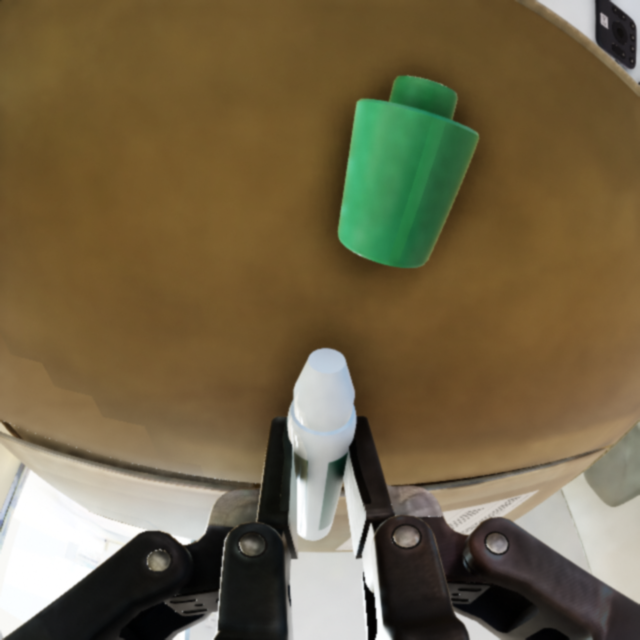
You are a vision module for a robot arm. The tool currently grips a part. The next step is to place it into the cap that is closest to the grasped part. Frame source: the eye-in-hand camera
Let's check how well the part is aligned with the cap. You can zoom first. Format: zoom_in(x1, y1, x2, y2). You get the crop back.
zoom_in(120, 140, 500, 520)
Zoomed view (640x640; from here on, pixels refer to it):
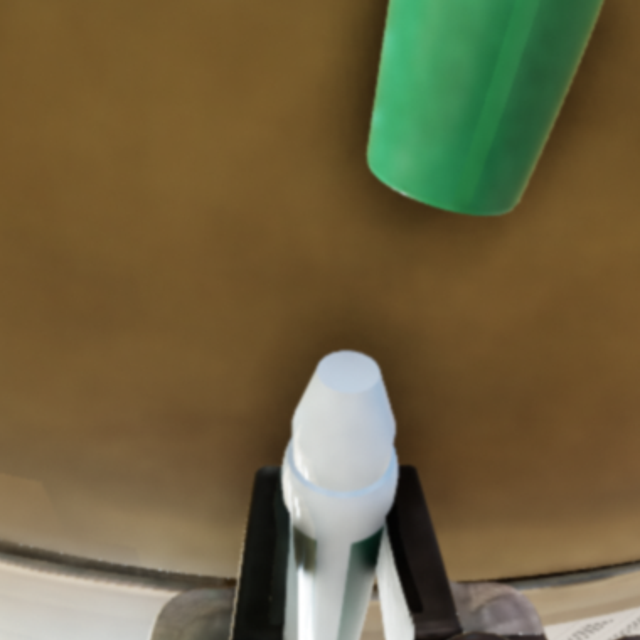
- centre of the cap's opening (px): [443, 177]
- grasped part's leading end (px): [348, 371]
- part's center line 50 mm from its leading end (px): [332, 558]
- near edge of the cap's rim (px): [438, 205]
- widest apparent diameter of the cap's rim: 143 px
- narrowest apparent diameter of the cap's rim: 49 px
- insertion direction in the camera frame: [0.18, -0.79, -0.59]
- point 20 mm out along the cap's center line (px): [396, 327]
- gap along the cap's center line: 27.1 mm
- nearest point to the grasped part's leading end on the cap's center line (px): [382, 368]
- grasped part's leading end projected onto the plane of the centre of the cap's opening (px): [401, 173]
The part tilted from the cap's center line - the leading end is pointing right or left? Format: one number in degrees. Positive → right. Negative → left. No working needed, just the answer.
-8
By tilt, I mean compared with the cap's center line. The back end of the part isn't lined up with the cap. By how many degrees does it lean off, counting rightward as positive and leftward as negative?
+8°
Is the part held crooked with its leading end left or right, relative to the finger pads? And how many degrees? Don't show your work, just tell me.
right, 1 deg
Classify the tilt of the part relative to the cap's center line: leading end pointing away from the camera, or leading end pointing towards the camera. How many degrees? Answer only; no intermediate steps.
0 deg
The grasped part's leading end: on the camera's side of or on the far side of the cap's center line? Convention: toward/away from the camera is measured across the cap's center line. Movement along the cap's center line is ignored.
camera's side
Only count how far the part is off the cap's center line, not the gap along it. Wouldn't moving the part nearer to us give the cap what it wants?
No
